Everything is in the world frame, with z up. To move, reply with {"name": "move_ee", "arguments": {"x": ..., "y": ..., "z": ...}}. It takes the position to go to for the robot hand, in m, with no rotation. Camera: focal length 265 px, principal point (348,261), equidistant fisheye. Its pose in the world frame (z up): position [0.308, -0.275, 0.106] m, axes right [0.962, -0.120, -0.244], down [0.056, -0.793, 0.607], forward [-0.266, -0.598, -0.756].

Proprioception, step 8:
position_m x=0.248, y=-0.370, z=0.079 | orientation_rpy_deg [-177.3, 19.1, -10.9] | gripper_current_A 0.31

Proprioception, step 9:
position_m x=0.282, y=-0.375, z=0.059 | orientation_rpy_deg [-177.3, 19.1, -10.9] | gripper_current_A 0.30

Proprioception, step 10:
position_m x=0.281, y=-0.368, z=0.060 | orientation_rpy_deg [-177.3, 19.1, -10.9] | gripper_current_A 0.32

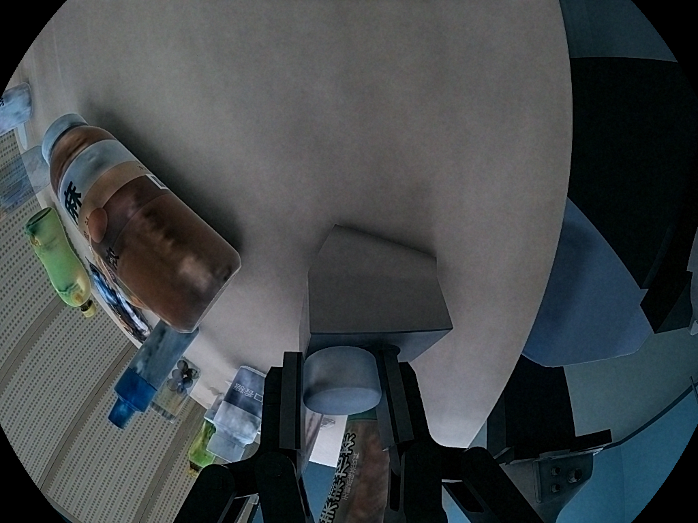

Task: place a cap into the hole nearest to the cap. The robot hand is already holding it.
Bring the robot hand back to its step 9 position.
{"name": "move_ee", "arguments": {"x": 0.282, "y": -0.375, "z": 0.059}}

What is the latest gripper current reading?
0.32 A

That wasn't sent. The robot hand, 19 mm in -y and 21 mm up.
{"name": "move_ee", "arguments": {"x": 0.281, "y": -0.387, "z": 0.081}}
